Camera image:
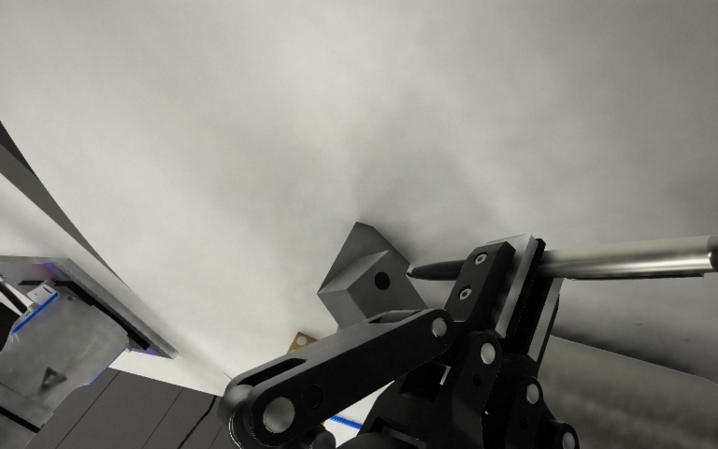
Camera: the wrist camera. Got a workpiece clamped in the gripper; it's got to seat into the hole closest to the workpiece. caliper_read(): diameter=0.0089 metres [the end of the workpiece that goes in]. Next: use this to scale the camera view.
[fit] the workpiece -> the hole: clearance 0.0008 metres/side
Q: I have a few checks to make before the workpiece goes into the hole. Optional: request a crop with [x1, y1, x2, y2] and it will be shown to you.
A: [350, 210, 470, 330]
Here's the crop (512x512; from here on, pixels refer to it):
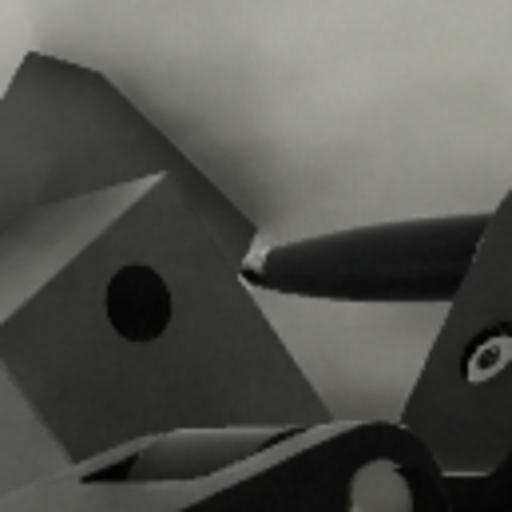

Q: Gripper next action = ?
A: Swing the workpiece's back end 4° toward the top of the picture and 3° further from the camera, pivoting on its leading end. Move the workpiece 1.7 mm toward the bottom of the picture and 1.6 mm nearer to the camera. Then push it straight in.

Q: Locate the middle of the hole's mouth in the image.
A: (138, 303)

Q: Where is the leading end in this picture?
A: (250, 270)

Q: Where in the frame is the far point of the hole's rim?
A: (170, 297)

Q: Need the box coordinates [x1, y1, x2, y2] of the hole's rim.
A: [105, 264, 171, 343]

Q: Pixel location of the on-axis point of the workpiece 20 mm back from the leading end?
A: (354, 264)

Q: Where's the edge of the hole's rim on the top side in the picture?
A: (131, 264)

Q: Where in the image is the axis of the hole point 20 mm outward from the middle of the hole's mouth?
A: (228, 288)

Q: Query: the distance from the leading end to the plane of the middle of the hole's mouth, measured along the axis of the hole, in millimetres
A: 22.8 mm

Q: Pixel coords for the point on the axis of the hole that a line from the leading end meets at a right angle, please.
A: (242, 286)

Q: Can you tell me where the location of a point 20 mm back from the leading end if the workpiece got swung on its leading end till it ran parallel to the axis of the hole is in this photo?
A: (359, 251)
